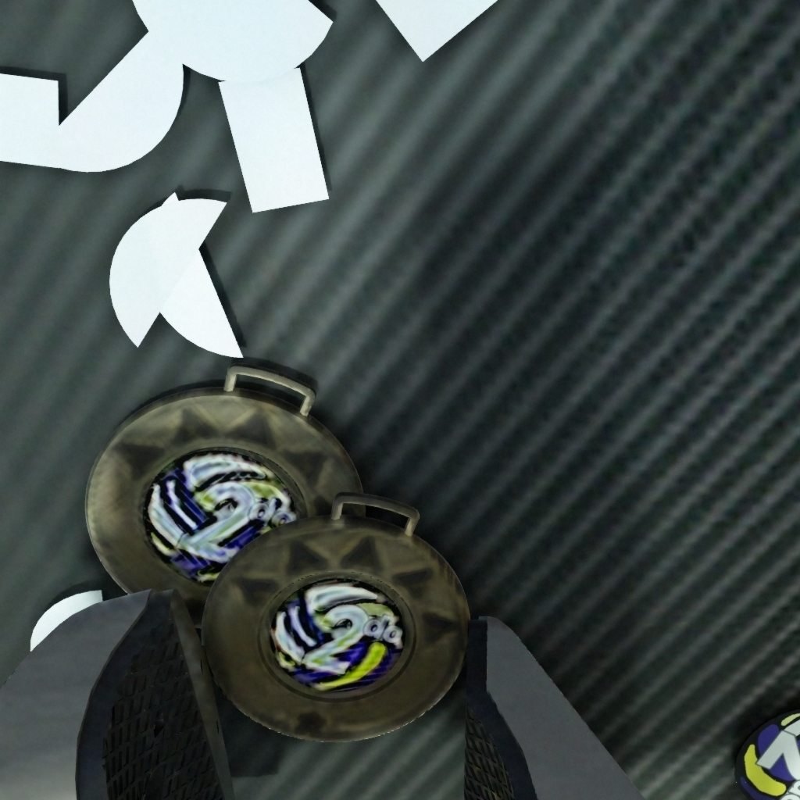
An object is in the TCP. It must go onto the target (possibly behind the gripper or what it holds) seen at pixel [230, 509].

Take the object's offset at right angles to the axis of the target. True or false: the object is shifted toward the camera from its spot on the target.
False
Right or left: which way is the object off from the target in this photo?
It's off to the right.
